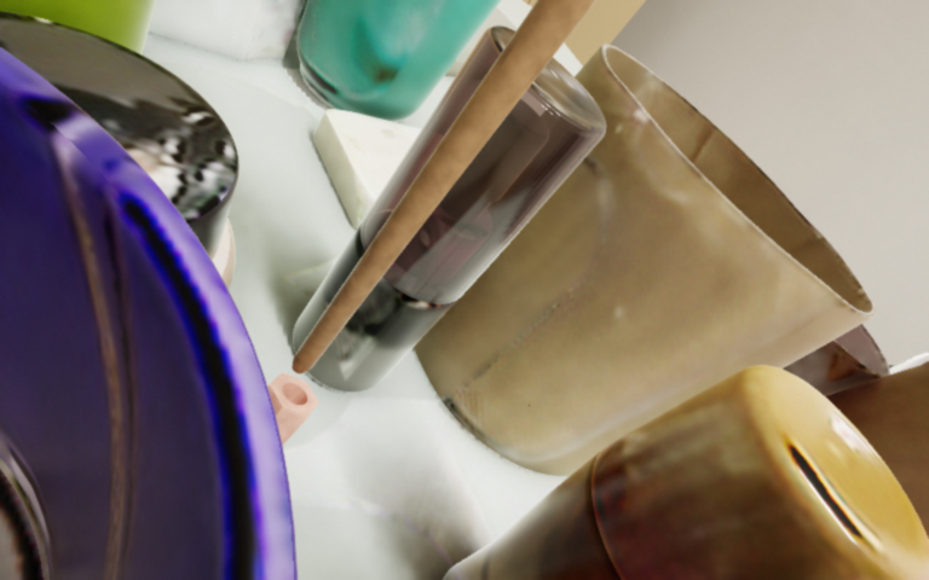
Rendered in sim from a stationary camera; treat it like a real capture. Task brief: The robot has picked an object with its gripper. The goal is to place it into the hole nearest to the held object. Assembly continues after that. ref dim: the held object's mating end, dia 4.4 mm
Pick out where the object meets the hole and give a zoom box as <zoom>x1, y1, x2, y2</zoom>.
<zoom>230, 260, 390, 420</zoom>
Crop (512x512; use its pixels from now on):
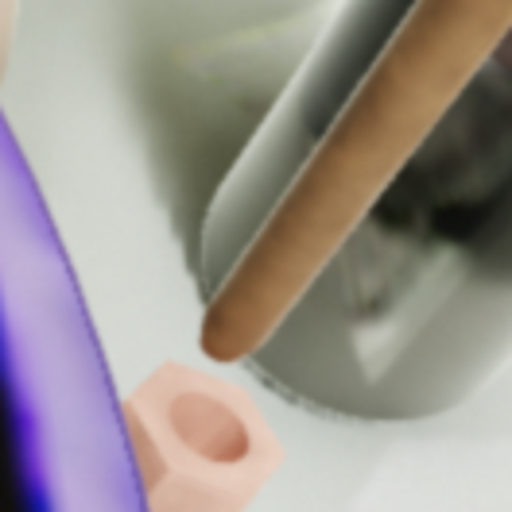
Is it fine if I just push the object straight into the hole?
Not yet. Tilt the object's tail end 4 degrees right and 8 degrees away from the camera, pivoting on its leading end. Move the object 3 mm right and 4 mm towards the camera. Then slide it straight in.
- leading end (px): (219, 346)
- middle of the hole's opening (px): (209, 427)
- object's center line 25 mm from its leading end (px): (437, 49)
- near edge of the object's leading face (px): (205, 362)
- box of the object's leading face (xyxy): [190, 323, 247, 370]
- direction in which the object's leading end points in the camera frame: [-0.60, 0.70, 0.38]
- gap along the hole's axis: 2 mm
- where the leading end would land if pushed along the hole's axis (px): (203, 364)
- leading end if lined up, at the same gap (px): (226, 408)
